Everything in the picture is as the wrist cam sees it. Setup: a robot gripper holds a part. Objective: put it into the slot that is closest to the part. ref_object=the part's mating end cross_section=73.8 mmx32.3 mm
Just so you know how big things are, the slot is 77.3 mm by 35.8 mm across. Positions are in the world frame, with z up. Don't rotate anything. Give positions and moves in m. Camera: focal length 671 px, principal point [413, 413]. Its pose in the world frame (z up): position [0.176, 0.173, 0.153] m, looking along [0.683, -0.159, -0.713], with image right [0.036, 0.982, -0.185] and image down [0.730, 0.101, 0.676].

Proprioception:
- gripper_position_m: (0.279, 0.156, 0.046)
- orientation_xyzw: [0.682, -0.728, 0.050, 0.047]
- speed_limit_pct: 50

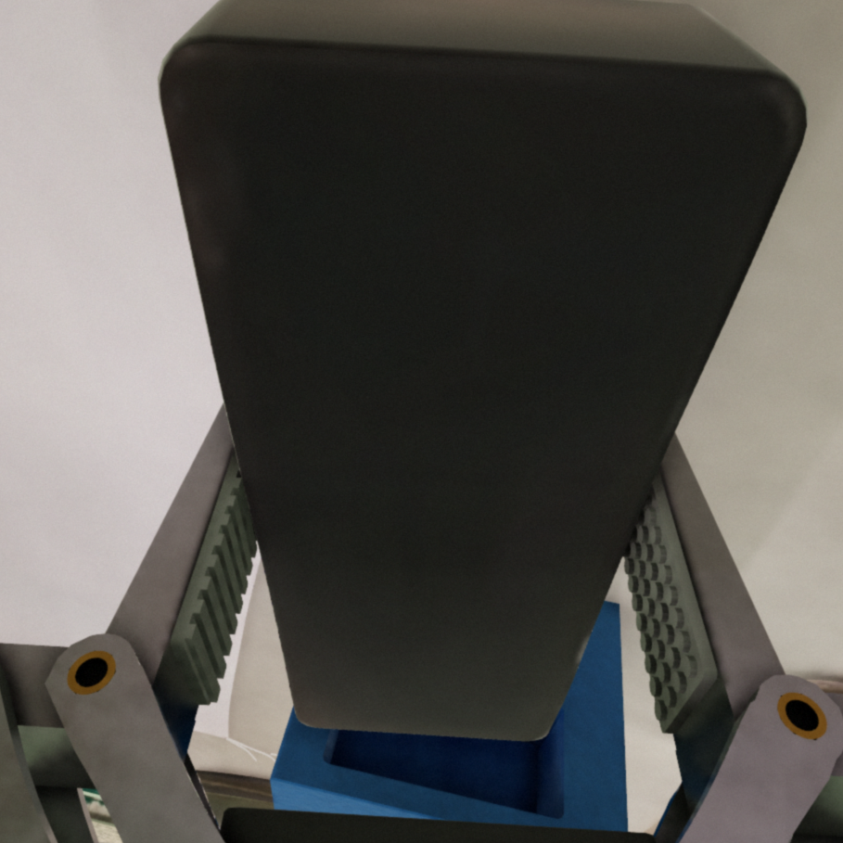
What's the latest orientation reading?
[0.682, -0.728, 0.050, 0.047]
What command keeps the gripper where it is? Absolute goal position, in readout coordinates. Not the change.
(0.279, 0.156, 0.046)
